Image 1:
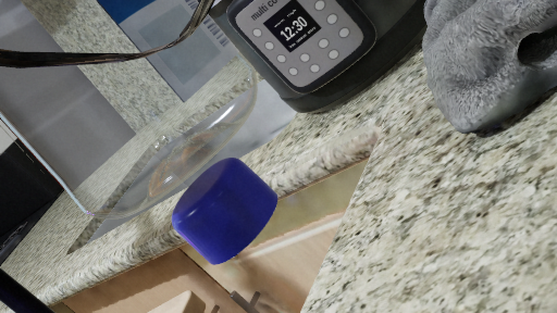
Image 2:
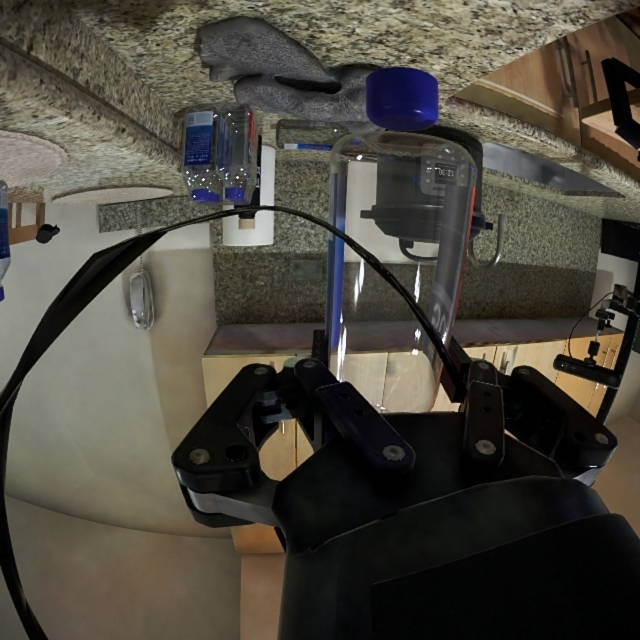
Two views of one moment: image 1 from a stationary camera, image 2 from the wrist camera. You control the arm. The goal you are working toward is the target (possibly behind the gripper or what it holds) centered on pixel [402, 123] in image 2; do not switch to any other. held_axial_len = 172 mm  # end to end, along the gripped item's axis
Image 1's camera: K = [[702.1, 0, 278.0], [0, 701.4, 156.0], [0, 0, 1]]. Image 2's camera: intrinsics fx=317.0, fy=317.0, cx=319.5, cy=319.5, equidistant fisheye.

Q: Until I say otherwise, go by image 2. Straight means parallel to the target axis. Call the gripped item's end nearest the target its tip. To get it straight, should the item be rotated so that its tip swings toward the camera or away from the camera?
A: Away from the camera
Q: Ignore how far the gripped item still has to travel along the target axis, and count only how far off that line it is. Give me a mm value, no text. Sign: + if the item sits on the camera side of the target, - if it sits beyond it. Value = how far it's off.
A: -8
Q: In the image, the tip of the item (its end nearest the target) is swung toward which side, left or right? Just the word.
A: right
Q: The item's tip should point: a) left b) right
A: a
